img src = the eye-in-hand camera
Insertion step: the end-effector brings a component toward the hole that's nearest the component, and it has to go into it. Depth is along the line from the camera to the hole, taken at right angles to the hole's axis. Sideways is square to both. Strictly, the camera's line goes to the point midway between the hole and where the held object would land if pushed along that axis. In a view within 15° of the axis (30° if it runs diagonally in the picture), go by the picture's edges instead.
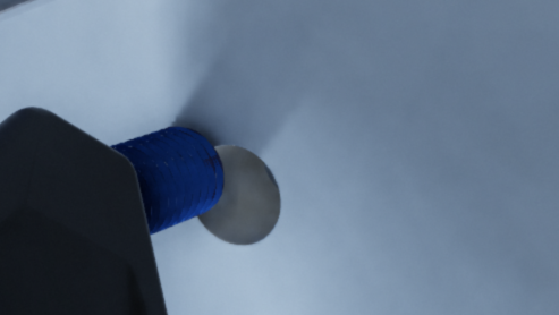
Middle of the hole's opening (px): (233, 195)
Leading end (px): (185, 170)
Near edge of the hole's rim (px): (272, 176)
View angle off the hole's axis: 33°
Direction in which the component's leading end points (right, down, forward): [0.65, -0.11, 0.75]
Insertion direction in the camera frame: [0.63, -0.16, 0.76]
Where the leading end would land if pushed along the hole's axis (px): (195, 165)
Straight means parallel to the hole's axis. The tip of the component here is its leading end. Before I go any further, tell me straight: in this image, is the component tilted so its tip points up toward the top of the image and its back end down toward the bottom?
No
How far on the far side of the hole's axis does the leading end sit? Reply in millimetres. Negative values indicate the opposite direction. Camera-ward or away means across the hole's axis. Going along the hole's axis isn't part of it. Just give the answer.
+2
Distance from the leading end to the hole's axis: 4 mm
